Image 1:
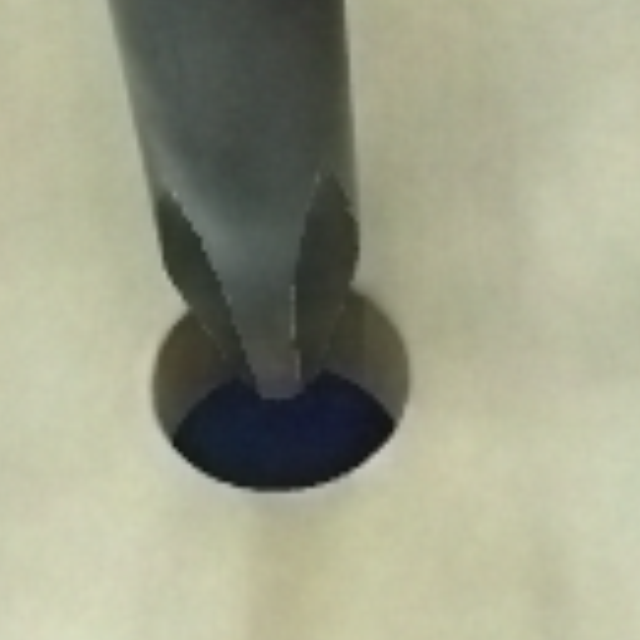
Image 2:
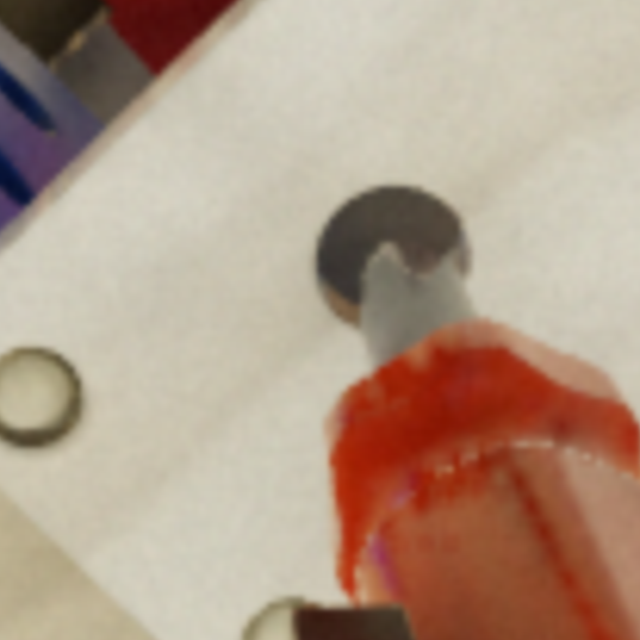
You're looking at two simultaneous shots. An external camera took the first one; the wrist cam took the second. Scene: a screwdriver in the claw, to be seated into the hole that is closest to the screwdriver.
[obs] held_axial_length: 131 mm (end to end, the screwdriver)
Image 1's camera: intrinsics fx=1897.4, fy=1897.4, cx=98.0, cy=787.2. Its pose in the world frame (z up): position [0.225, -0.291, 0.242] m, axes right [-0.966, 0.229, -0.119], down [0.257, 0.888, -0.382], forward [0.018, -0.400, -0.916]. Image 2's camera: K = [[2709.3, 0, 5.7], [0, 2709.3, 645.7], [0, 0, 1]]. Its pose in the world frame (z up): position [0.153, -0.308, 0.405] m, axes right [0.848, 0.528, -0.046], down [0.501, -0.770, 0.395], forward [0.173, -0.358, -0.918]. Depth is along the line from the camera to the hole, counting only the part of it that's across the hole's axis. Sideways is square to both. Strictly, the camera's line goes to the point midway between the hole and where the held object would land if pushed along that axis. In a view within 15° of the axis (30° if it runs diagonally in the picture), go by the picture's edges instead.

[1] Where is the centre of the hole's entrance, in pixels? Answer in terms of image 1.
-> [279, 378]
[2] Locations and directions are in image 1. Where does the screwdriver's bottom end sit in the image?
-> [280, 371]
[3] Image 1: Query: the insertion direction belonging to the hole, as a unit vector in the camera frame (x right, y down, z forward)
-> [0.12, 0.38, 0.92]
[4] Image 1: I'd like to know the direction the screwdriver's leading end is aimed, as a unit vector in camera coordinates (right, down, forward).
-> [0.17, 0.39, 0.91]
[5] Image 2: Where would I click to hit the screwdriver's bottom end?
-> [395, 261]
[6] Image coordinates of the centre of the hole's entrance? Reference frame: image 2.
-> [392, 261]
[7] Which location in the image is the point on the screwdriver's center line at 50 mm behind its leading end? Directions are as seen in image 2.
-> [468, 457]
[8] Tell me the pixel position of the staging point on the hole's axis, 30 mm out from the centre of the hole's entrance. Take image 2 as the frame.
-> [422, 353]
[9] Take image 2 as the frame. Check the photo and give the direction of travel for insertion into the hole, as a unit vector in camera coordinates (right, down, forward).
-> [0.05, -0.39, 0.92]
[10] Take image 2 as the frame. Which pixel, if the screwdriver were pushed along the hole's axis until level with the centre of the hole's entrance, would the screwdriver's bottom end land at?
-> [394, 259]
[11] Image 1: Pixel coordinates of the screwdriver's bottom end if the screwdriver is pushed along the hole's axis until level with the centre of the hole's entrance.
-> [281, 382]
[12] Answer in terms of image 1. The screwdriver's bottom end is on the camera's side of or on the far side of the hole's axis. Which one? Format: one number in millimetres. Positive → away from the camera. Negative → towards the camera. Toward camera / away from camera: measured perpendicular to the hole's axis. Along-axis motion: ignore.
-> 0
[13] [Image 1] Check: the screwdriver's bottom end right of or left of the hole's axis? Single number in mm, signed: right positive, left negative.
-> 0
